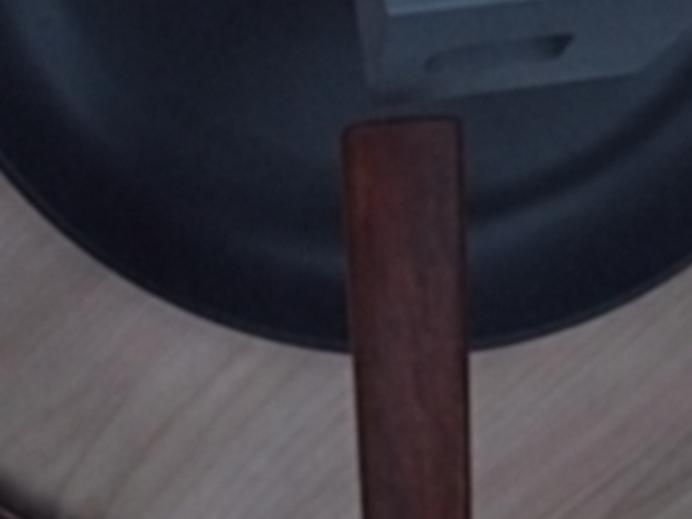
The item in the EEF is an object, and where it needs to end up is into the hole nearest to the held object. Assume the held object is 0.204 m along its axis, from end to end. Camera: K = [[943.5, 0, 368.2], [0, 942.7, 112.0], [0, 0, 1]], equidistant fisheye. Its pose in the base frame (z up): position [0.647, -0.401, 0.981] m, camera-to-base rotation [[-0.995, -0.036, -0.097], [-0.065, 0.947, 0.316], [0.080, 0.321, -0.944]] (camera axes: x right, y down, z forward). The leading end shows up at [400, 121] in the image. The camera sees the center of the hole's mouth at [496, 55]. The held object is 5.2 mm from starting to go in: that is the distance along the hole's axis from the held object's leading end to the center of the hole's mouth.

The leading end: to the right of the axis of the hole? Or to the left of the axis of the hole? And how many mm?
Left, 14.5 mm

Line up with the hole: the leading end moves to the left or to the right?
Right

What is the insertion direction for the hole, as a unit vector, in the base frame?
[0.16, -0.84, -0.52]

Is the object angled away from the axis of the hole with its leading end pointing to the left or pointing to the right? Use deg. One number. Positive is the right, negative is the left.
6

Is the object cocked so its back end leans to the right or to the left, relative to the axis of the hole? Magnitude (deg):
Left, 6°

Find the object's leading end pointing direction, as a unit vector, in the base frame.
[0.05, -0.84, -0.53]
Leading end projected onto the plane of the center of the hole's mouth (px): [394, 86]
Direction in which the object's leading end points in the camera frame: [-0.03, -0.97, 0.23]

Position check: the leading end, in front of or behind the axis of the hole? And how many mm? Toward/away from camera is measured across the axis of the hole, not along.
Behind, 7.6 mm

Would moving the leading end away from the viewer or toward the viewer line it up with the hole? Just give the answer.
Toward
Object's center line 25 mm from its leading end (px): [407, 300]
